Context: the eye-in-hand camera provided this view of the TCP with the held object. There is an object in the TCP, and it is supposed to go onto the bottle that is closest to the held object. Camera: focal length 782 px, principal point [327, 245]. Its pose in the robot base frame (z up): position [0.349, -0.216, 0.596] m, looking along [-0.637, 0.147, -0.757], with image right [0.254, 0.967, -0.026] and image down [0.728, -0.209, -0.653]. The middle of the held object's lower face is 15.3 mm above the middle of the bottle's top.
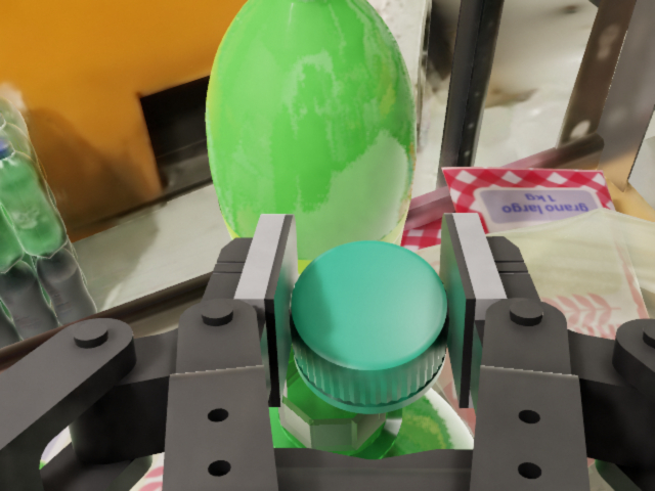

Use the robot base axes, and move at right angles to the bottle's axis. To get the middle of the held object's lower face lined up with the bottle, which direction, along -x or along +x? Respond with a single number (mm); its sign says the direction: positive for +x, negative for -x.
-4.1
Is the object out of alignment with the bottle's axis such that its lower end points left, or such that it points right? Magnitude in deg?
Right, 1°
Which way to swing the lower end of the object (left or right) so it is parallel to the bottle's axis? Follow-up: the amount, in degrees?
Left, 1°
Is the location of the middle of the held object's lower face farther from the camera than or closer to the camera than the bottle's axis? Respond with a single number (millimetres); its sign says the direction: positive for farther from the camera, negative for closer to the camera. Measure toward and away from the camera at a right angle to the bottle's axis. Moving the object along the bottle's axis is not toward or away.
-2.0
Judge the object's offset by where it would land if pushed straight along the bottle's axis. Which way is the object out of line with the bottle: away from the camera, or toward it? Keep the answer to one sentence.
It is out of line toward the camera.
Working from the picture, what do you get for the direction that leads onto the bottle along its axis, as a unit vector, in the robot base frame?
[0.00, 0.00, -1.00]
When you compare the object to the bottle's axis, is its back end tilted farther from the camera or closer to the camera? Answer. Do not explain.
Closer
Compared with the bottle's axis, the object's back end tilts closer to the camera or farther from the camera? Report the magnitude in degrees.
Closer, 3°
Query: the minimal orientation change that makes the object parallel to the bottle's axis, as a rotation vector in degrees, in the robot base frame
[-2, -2, 0]
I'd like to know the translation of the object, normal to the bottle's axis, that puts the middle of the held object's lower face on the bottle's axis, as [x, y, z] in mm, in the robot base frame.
[-4.1, -7.5, 0.0]
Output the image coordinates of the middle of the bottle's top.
[330, 375]
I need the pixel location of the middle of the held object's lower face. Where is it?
[369, 344]
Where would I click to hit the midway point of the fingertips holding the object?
[369, 269]
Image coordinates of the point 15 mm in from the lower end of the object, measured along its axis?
[368, 303]
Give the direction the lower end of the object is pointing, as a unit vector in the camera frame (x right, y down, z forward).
[0.05, 0.62, 0.79]
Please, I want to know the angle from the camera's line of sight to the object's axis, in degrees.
31°
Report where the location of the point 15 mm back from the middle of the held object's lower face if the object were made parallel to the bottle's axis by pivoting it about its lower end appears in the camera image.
[370, 300]
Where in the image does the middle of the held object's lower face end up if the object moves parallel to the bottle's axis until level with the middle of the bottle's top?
[368, 382]
